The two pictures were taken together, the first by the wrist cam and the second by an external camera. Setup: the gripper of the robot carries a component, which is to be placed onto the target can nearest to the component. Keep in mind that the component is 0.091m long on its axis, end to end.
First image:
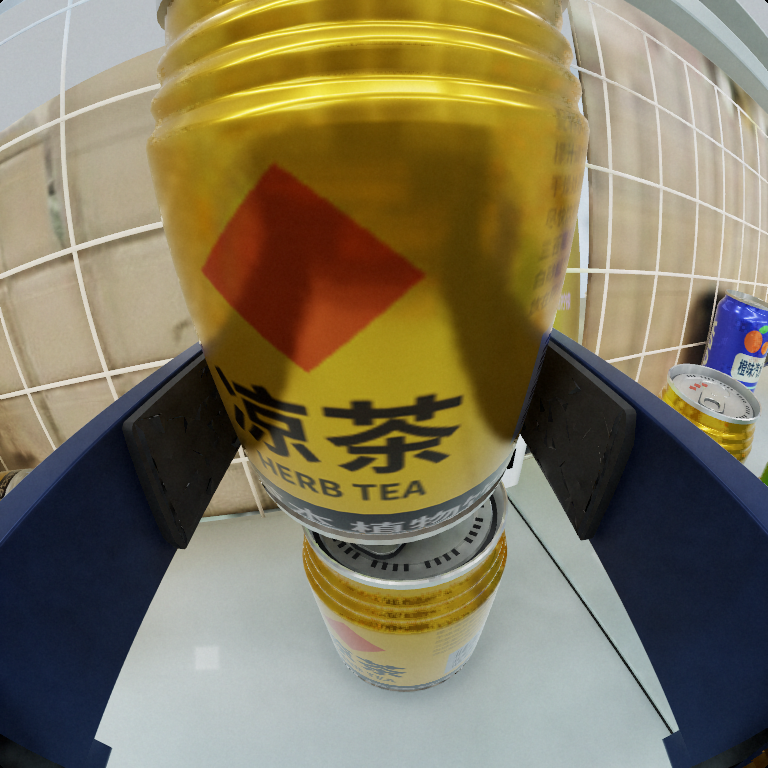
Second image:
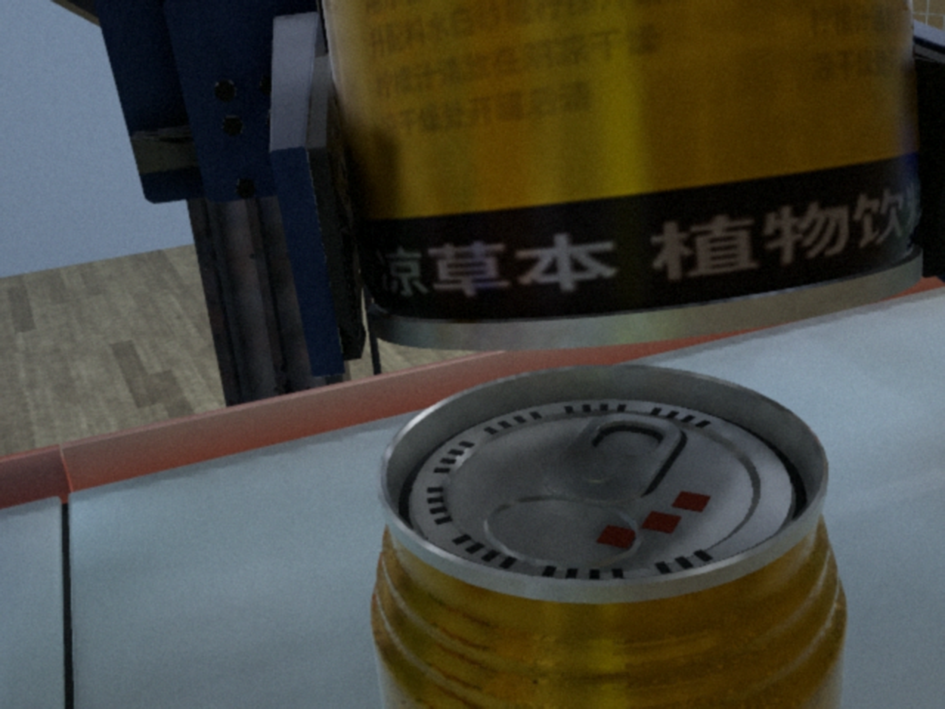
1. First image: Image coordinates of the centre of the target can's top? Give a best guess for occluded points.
[403, 494]

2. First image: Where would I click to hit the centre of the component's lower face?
[380, 424]

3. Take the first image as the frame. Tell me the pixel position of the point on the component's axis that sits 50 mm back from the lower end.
[371, 223]

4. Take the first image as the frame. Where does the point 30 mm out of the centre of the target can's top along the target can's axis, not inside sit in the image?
[401, 403]

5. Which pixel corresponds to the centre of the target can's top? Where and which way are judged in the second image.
[595, 452]

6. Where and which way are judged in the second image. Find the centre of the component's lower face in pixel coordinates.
[635, 295]

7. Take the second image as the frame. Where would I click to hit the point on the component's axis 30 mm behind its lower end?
[610, 44]

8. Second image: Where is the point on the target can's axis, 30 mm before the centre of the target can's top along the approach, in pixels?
[586, 235]

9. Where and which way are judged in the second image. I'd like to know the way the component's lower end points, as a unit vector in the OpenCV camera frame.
[0.12, 0.98, 0.17]

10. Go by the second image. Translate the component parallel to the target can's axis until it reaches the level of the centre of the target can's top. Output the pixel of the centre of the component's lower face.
[639, 456]

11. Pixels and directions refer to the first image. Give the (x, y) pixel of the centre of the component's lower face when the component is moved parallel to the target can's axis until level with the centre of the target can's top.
[384, 489]

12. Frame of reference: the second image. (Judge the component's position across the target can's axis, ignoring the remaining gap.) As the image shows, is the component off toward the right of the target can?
Yes

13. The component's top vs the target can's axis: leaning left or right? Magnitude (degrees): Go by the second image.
Left, 4°

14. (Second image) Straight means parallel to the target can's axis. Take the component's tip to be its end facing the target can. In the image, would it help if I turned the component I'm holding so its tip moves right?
No

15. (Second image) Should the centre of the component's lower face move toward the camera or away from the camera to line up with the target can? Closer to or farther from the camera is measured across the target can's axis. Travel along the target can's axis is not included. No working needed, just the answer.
Away

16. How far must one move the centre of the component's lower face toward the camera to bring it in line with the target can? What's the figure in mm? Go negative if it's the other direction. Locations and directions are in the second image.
-1.4

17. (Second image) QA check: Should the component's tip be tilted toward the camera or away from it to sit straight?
The tip should be tilted 12° away from the camera.

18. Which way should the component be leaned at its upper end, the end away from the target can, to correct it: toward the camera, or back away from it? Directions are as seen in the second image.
Toward the camera

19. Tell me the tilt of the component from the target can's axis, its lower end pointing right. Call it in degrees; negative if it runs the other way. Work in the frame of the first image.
-1
